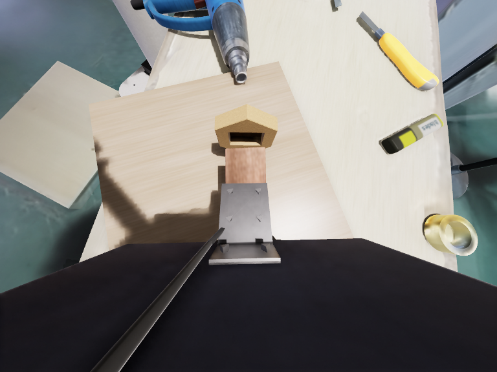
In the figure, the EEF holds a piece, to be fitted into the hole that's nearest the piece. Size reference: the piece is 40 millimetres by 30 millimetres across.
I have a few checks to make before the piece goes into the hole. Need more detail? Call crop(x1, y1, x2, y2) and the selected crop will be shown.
crop(190, 110, 290, 210)
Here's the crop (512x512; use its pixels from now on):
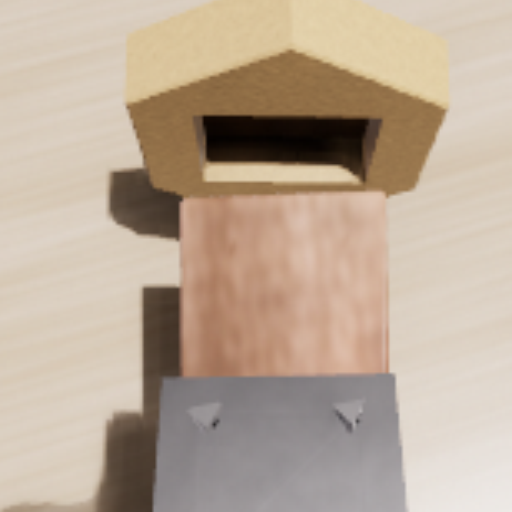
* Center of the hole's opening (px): [286, 152]
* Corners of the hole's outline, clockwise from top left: [192, 115], [383, 117], [365, 183], [204, 181]
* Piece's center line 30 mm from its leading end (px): [291, 354]
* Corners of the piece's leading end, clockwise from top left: [179, 196], [386, 189], [384, 227], [211, 233]
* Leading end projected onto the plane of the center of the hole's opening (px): [289, 122]
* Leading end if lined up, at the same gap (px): [287, 237]
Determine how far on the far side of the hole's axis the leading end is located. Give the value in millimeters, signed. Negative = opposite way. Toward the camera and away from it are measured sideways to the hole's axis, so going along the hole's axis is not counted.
-12.8
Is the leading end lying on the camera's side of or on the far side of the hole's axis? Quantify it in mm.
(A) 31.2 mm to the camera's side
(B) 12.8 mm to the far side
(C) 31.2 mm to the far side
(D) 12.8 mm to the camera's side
D
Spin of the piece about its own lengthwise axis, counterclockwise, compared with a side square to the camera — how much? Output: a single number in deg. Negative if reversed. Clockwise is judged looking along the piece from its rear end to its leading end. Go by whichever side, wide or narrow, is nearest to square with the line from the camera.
6
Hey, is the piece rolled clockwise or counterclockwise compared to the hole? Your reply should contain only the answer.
Counterclockwise
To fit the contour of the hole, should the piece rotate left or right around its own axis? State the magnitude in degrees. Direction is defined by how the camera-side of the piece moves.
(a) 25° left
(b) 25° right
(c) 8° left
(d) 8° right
d
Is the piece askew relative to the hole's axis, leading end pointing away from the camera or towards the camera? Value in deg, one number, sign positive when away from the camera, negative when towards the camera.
-9
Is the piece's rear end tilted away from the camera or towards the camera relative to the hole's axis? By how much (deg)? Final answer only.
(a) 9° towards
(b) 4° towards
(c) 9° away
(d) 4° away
c
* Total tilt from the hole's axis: 9°
